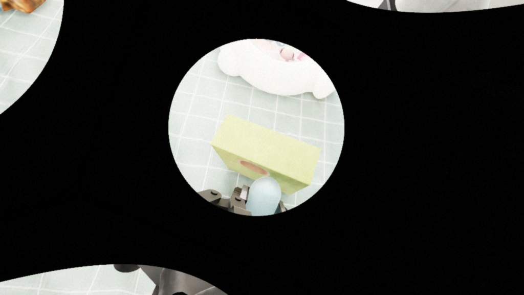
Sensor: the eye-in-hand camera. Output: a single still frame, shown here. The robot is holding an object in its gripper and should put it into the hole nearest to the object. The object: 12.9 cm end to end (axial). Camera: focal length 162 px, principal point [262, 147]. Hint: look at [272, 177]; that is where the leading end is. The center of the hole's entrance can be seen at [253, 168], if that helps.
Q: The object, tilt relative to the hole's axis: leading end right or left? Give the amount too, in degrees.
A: Right, 1°
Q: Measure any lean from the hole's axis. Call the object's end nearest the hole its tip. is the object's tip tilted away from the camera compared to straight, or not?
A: no
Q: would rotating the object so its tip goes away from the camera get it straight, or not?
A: yes
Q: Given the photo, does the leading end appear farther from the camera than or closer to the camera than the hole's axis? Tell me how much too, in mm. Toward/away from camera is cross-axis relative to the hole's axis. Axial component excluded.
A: Hard to tell from this view: somewhere between 23.0 mm closer and 3.0 mm closer. I'd look again from closer, or from another side.
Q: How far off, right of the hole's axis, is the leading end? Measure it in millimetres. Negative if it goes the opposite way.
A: +20.8
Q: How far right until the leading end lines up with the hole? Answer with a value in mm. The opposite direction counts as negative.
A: -20.8
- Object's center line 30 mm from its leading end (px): [259, 205]
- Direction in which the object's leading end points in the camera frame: [0.40, -0.91, -0.06]
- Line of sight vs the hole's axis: 78°
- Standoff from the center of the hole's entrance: 4.1 mm
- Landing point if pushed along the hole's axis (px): [273, 174]
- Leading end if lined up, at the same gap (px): [252, 171]
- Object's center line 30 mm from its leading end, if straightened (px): [259, 208]
